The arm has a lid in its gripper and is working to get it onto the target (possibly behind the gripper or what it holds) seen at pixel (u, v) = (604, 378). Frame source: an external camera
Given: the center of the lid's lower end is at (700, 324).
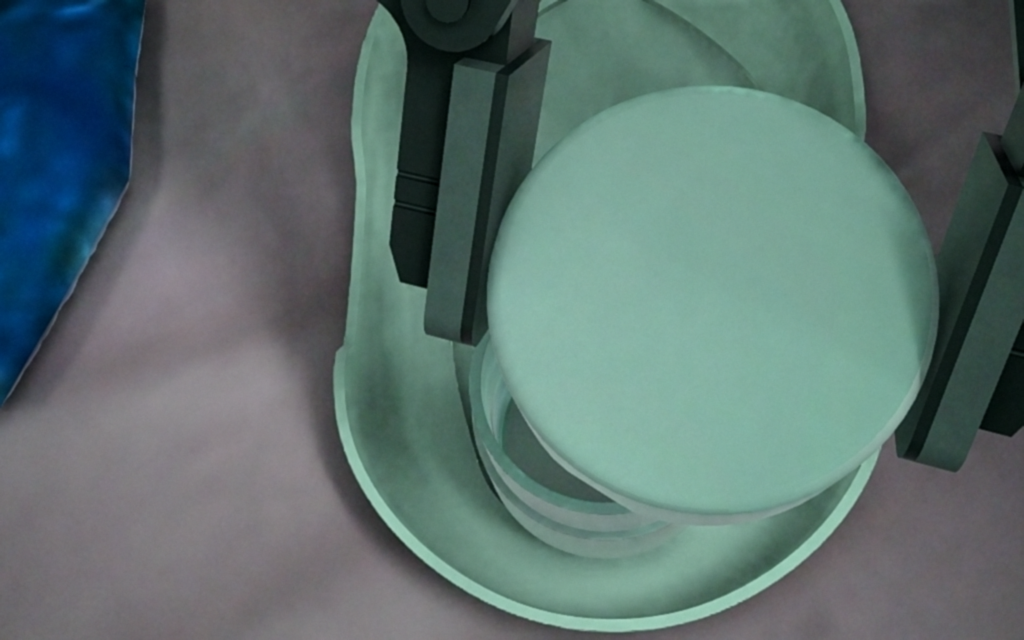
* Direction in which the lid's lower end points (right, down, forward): [0.11, 0.26, 0.96]
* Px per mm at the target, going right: 6.0
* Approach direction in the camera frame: [0.08, 0.33, 0.94]
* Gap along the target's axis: 30 mm
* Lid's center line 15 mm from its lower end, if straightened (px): (709, 285)
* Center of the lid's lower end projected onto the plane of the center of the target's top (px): (685, 383)

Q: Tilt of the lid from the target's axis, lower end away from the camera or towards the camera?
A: Away

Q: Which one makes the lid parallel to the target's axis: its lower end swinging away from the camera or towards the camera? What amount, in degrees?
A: Towards, 5 deg

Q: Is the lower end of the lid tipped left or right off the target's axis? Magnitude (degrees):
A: Right, 1 deg
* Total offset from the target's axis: 13 mm
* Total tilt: 5 deg
